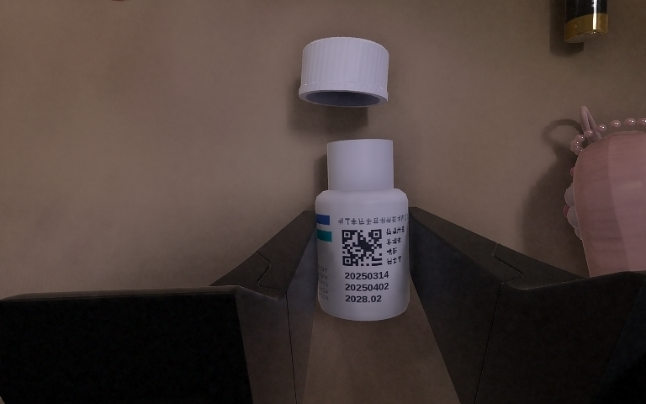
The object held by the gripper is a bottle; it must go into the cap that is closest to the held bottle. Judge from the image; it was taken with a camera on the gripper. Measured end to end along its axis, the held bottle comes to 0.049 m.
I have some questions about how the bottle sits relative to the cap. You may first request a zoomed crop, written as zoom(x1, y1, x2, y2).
zoom(160, 20, 470, 330)
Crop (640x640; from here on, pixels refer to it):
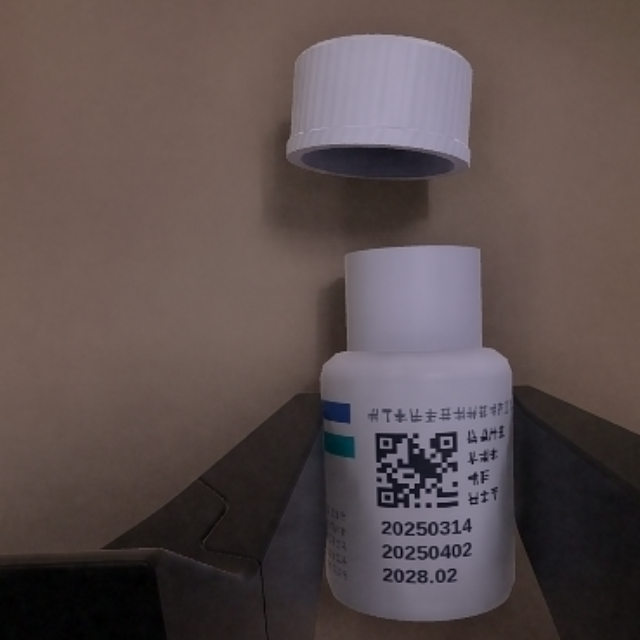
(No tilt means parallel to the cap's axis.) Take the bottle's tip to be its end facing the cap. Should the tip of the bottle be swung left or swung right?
It should be swung right.
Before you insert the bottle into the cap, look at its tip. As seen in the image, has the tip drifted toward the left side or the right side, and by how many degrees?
The left side, 5 degrees
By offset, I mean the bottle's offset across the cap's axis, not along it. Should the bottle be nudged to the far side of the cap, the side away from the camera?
No
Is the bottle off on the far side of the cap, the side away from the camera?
Yes
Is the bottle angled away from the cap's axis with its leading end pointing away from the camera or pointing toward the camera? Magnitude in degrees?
Away, 1 deg
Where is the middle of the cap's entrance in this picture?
x=377, y=163
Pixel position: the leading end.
x=411, y=253
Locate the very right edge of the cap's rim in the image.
x=455, y=167
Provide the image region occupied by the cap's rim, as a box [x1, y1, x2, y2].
[299, 146, 455, 177]
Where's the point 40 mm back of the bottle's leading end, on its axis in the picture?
x=418, y=533
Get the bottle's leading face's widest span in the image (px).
136 px
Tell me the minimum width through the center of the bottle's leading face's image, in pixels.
13 px
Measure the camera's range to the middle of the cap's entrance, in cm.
10.4 cm
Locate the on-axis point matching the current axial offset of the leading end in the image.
x=372, y=249
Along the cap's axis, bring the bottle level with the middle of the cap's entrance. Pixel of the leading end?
x=417, y=169
